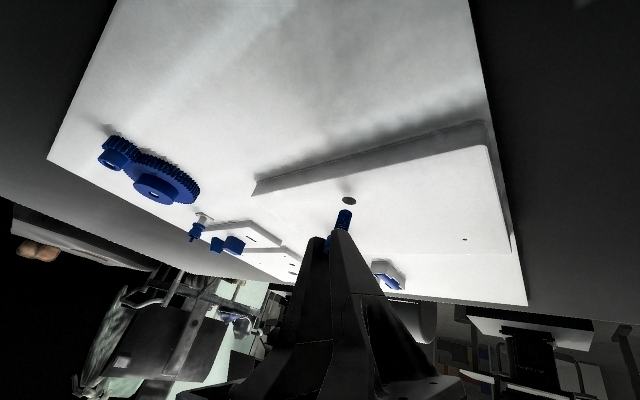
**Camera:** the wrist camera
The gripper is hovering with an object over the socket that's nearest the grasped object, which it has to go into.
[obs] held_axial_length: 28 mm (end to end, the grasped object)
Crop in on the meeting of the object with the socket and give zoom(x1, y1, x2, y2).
zoom(320, 170, 420, 270)
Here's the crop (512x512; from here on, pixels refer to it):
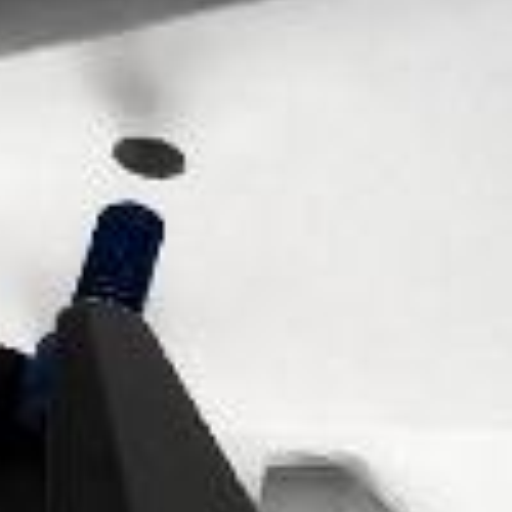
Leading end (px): (132,220)
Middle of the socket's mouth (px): (149,158)
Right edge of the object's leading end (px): (166,230)
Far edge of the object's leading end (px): (127,241)
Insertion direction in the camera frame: [0.25, -0.83, 0.50]
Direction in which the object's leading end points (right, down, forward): [0.28, -0.72, 0.64]
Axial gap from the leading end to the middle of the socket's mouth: 9.0 mm
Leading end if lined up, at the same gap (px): (134,221)
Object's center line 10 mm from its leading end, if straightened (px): (114,295)
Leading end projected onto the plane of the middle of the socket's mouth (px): (146,158)
